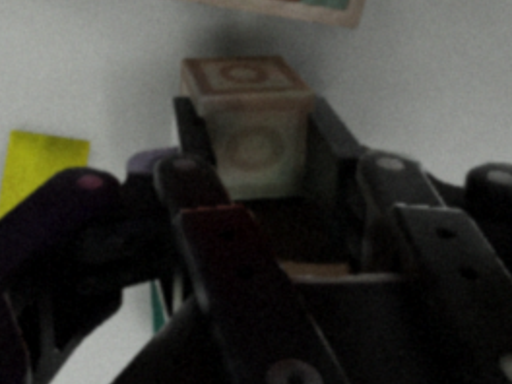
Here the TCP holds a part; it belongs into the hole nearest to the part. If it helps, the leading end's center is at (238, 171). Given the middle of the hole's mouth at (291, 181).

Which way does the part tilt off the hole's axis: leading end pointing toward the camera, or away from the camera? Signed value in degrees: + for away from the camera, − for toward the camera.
0

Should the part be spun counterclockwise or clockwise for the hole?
Clockwise

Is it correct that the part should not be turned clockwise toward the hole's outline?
No
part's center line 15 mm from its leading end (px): (241, 122)
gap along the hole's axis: 2.4 mm
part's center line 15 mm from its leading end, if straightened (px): (241, 122)
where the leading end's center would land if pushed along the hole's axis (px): (238, 179)
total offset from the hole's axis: 14.6 mm
